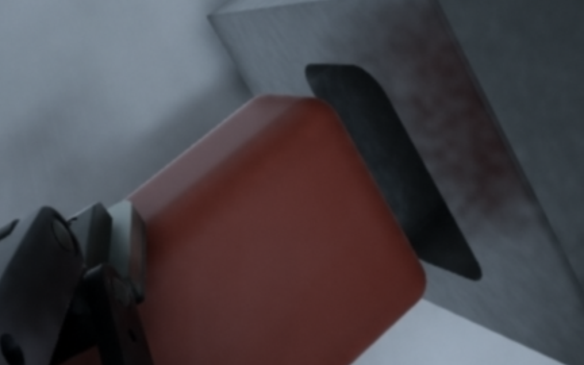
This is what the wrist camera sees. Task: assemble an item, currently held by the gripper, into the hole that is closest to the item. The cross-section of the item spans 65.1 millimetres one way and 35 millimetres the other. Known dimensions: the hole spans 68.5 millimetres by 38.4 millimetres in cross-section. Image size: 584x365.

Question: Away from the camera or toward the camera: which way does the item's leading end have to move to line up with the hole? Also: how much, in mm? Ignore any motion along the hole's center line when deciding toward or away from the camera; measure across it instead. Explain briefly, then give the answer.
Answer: Leading end at [353, 183], hole at [390, 171]
Gap along the axis ≈ 10.1 mm
Pushed straight in, it lands at [381, 161]
Its miss has a component of 0.1 px away from the camera
Scale that way ≈ 1.43 px/mm
Offset = 0.1 / 1.43 = 0.1 mm
Answer: toward, 0.1 mm

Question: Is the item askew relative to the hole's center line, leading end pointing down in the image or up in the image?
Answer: up

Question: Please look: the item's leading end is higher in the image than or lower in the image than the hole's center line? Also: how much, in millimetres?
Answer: higher, 3.6 mm

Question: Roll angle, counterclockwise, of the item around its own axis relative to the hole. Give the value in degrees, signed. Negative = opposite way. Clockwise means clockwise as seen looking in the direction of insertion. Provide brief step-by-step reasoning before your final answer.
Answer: Across its leading end, its midline runs from [302, 93] to [400, 265]
Matched to the hole, that would run from [299, 93] to [403, 266]
So it's rolled about 3° clockwise
Answer: -3

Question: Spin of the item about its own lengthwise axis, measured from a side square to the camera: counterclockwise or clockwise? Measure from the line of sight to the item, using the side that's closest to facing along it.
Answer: clockwise

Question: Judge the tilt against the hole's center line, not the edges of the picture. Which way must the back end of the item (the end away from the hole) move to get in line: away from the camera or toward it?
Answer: Away from the camera
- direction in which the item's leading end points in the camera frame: [0.76, -0.61, 0.25]
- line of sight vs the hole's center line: 68 deg
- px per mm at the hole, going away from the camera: 1.4
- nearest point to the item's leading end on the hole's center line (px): [362, 194]
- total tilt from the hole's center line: 4 deg
